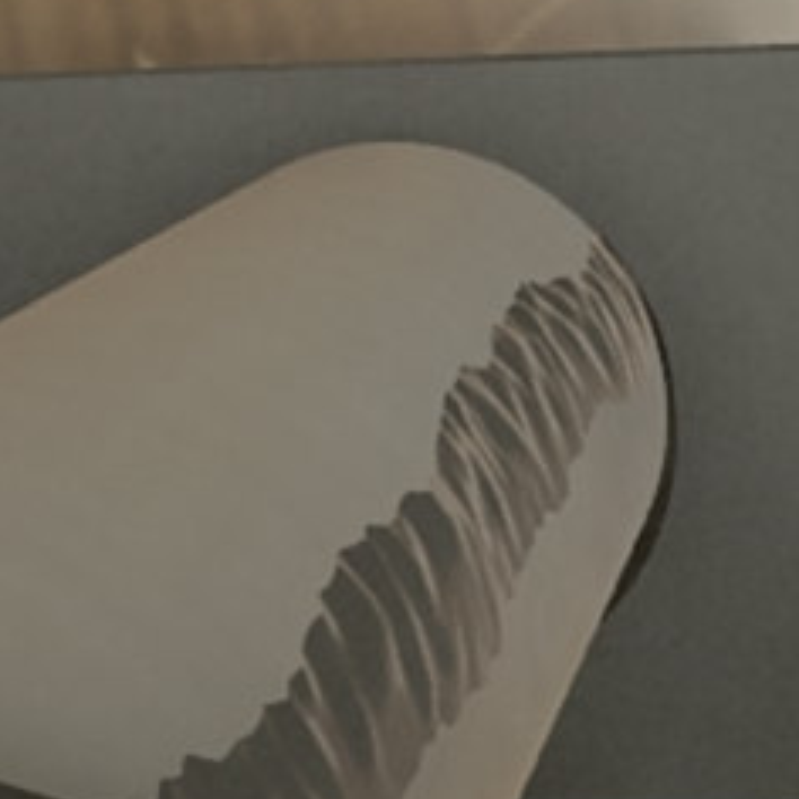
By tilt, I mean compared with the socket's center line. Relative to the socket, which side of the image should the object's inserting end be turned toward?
Left
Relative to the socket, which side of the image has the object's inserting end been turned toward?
Right
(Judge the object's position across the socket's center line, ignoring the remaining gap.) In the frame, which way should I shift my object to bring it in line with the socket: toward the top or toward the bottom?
bottom
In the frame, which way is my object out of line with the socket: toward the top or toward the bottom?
top
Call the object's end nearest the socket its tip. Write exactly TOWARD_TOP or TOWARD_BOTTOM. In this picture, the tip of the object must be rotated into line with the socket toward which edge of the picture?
TOWARD_BOTTOM
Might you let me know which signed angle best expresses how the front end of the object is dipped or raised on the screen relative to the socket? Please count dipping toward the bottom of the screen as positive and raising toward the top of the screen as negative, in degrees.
-10°
